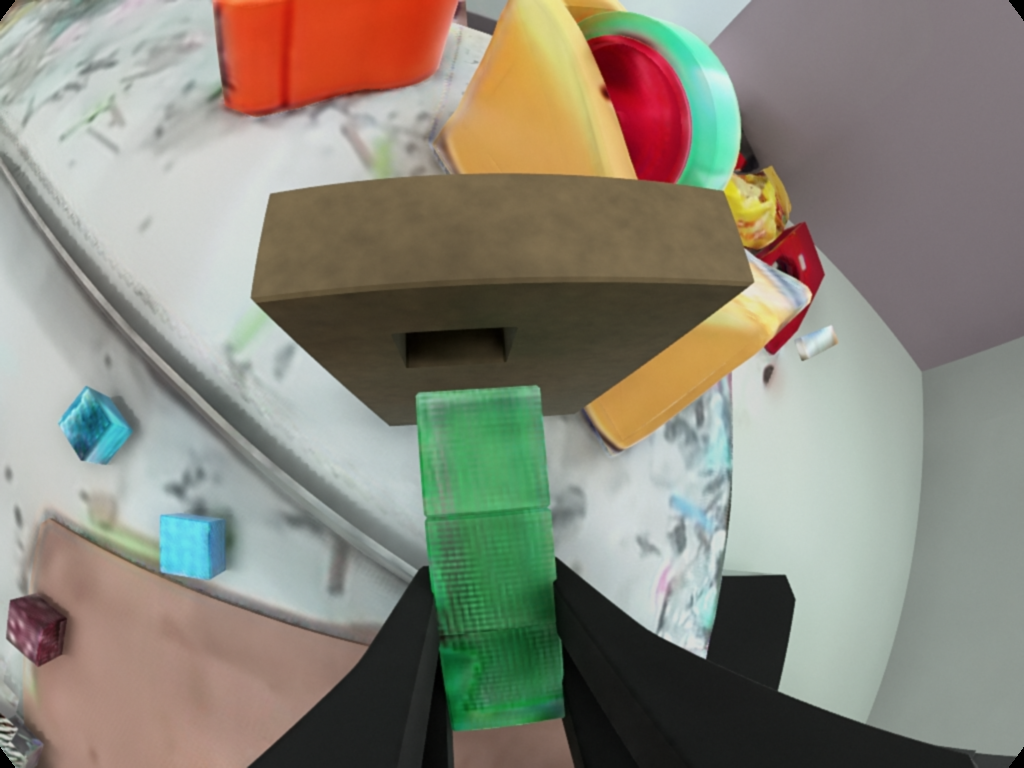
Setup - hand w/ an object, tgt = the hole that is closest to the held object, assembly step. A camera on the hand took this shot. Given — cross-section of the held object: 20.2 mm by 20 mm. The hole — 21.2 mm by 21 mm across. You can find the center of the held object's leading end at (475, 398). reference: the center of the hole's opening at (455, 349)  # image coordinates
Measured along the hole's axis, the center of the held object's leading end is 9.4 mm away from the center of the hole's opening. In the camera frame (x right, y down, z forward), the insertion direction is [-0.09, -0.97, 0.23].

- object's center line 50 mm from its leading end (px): (499, 658)
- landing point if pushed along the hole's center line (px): (472, 348)

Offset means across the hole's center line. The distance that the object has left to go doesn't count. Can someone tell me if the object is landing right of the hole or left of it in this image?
It's landing right of it.

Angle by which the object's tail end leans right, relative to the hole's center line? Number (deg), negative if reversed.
0

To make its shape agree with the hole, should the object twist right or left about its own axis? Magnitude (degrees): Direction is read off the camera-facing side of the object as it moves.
left, 1°

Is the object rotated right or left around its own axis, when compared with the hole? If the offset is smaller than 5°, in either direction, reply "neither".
neither

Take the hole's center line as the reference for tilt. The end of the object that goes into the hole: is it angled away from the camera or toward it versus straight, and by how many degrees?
Toward the camera, 3°

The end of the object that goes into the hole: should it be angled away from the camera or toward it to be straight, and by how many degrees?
Away from the camera, 3°

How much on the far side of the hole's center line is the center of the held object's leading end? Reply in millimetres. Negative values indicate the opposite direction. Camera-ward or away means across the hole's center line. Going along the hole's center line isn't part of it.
0

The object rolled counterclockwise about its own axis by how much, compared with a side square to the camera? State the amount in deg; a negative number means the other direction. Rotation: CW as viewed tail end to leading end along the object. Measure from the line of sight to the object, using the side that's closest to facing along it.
-3
